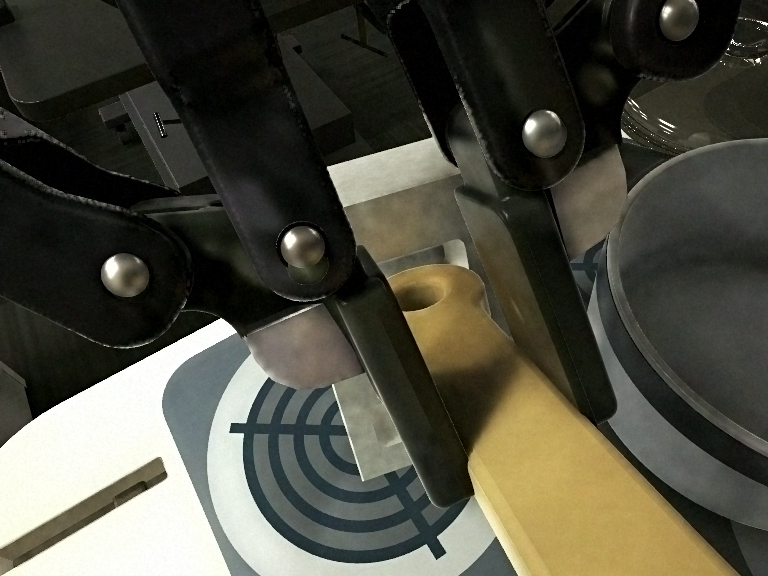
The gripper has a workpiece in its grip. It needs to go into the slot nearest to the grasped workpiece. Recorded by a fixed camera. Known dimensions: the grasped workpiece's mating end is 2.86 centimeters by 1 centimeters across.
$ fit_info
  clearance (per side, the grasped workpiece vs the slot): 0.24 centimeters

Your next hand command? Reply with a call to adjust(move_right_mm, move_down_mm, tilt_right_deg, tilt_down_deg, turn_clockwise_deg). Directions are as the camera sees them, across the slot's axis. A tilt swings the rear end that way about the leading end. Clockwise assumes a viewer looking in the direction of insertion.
adjust(0.0, -0.8, -1, 0, 4)
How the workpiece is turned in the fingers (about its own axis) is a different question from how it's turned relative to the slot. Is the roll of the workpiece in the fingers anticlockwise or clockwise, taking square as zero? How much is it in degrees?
6° clockwise
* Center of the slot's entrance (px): (404, 283)
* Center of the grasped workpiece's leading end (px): (404, 287)
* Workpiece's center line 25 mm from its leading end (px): (439, 335)
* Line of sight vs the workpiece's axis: 29°
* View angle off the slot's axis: 28°
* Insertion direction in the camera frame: [-0.24, -0.39, 0.89]
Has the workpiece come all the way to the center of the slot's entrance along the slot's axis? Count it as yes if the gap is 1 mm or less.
Yes
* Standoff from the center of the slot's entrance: 0.4 mm
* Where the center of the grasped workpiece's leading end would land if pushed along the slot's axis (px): (404, 286)
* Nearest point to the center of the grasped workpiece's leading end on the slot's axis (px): (404, 284)
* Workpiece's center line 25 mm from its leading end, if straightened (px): (437, 335)
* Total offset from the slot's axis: 0.8 mm
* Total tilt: 1°
